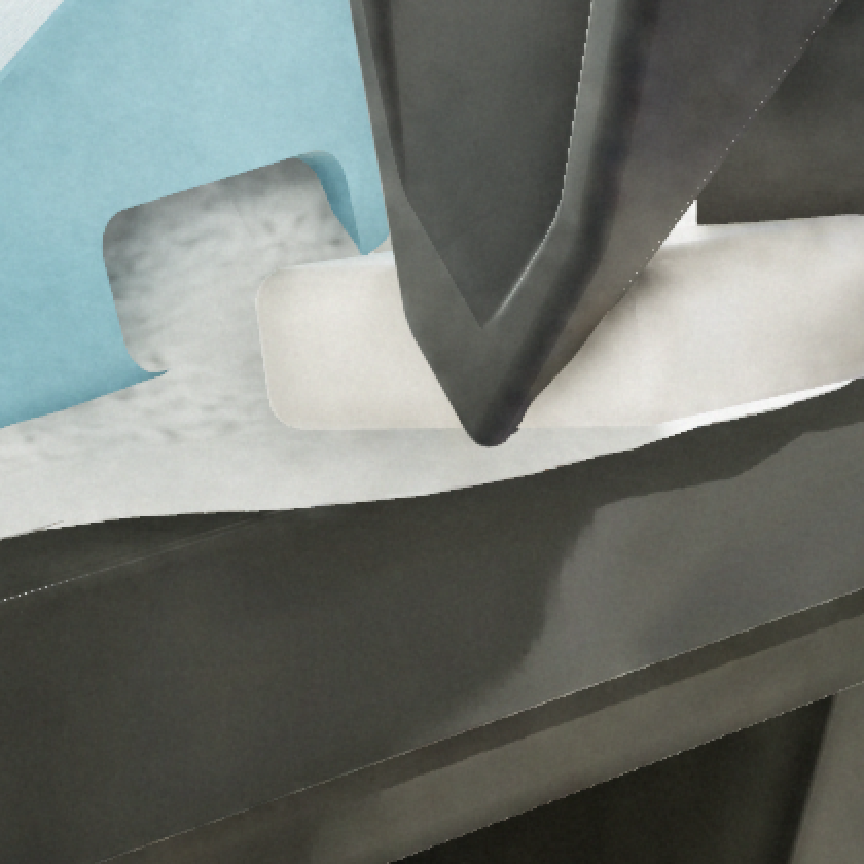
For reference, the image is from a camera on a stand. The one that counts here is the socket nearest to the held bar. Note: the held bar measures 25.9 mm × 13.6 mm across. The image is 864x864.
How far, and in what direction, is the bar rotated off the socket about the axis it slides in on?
9 degrees clockwise
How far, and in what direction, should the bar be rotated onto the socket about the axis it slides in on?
9 degrees counterclockwise
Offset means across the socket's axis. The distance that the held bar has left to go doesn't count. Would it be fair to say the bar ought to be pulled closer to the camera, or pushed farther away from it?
pulled
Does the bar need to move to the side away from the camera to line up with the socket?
No
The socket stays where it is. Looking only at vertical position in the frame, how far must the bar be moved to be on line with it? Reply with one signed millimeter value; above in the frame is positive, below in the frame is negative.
+6 mm
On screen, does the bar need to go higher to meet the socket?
Yes
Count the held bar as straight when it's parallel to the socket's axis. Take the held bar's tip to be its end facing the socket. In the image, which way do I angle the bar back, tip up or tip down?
Tip up
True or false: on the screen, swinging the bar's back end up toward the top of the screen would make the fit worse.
True
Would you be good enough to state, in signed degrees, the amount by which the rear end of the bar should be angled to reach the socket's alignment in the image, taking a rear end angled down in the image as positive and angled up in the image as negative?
+2°
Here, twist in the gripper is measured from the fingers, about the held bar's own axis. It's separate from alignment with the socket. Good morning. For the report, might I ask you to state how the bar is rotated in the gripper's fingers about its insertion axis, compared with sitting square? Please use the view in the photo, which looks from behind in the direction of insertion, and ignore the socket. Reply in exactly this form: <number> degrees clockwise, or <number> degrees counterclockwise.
6 degrees clockwise
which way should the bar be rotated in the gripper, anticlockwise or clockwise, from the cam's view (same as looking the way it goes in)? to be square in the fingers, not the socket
anticlockwise
